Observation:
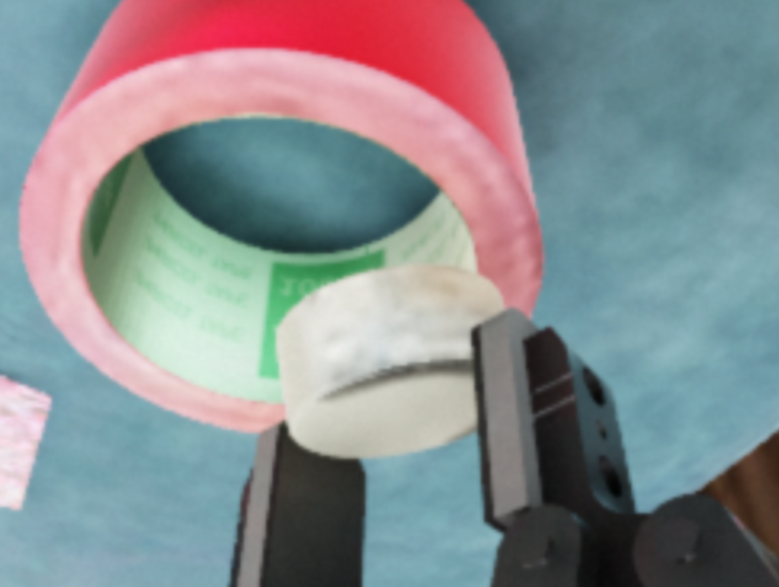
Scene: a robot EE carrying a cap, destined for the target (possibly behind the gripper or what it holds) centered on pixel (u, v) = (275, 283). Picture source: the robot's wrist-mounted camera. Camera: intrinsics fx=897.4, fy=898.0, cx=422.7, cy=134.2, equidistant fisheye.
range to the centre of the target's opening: 16.9 cm

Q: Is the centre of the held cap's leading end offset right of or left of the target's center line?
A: right

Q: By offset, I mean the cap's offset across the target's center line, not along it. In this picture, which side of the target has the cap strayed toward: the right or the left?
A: It has strayed toward the right.
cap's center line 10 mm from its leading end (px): (400, 373)
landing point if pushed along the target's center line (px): (389, 282)
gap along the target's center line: 1.01 cm
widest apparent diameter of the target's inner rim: 402 px
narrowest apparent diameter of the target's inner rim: 286 px
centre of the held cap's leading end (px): (389, 322)

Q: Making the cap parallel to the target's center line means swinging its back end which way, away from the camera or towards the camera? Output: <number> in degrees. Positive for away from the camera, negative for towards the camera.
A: -14.0

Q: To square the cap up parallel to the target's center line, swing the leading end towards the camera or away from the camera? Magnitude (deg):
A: 14.0° away
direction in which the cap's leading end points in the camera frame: [-0.20, -0.76, 0.62]
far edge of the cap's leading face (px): (375, 372)
